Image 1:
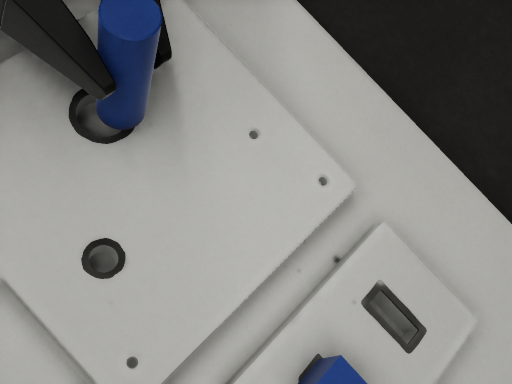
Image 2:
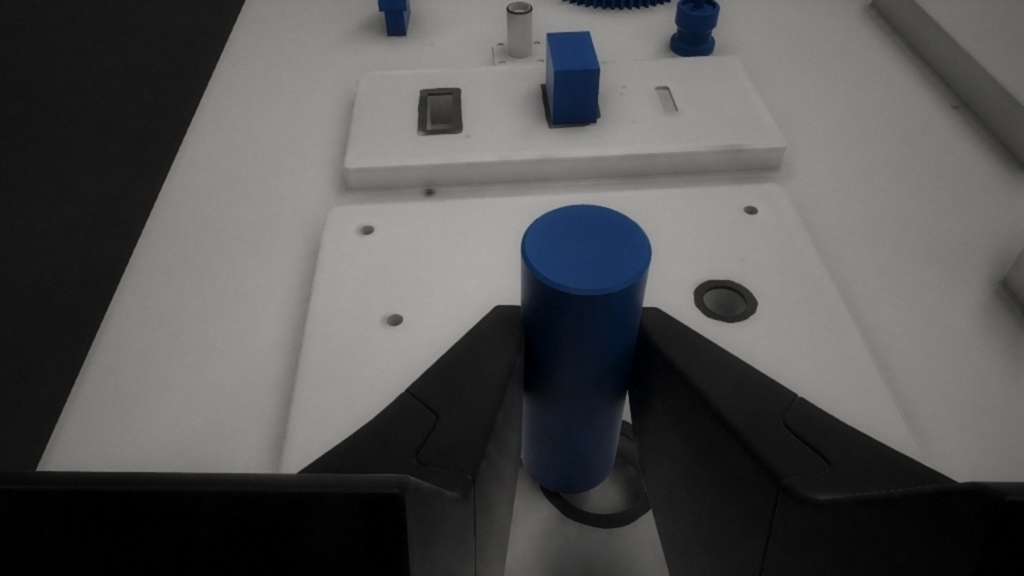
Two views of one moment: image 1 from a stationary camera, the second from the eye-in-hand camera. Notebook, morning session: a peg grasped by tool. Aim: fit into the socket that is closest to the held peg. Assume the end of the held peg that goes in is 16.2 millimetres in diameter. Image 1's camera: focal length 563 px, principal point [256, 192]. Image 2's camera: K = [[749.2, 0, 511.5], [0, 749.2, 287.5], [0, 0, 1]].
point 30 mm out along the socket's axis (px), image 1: [108, 65]
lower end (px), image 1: [120, 109]
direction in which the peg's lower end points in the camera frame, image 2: [0.01, 0.68, 0.73]
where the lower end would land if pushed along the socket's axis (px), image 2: [567, 456]
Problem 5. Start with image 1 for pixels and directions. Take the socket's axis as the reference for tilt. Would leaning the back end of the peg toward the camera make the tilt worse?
No
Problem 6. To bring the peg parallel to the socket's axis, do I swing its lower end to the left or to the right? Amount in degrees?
2° left
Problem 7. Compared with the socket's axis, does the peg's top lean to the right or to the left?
left
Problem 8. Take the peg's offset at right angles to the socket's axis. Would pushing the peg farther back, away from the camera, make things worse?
Yes
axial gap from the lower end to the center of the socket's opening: 1.4 mm
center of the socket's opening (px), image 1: [102, 113]
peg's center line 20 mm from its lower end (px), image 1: [124, 76]
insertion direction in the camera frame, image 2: [0.02, 0.71, 0.70]
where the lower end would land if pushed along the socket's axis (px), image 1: [120, 111]
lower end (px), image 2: [567, 452]
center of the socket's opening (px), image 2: [600, 468]
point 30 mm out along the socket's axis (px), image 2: [613, 354]
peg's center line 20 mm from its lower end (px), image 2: [573, 384]
